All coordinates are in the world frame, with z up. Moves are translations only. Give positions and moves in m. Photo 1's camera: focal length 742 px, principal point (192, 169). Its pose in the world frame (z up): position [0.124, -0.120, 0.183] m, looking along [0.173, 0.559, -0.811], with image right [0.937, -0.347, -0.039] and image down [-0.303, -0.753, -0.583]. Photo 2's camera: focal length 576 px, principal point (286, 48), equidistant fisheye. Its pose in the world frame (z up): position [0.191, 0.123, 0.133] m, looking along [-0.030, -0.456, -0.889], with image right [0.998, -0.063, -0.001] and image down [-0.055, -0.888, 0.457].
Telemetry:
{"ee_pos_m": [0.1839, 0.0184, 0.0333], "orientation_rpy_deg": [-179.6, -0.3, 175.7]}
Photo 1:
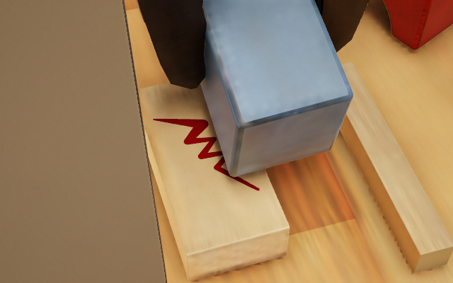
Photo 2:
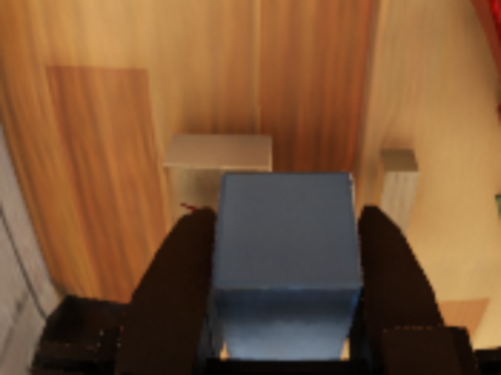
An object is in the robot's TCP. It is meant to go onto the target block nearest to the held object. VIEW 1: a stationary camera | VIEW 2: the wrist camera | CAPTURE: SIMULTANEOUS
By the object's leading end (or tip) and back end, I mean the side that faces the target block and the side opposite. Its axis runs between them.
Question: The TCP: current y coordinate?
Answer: 0.0184 m

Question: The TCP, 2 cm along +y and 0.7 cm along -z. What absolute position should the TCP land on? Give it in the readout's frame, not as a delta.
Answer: [0.1839, 0.0384, 0.0263]
